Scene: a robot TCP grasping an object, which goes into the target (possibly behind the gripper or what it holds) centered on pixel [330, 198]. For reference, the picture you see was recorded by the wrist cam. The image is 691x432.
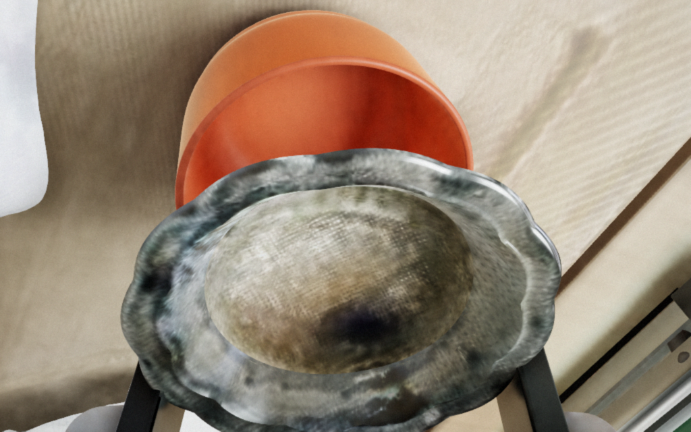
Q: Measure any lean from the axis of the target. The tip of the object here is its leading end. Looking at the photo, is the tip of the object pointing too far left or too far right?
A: It's pointing too far right.
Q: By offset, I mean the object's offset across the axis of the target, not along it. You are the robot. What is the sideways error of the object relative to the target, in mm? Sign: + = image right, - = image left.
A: -1.5 mm
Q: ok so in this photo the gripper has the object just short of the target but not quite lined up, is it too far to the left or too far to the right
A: too far to the left
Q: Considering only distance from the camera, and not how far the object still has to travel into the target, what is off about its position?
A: It is too far from the camera
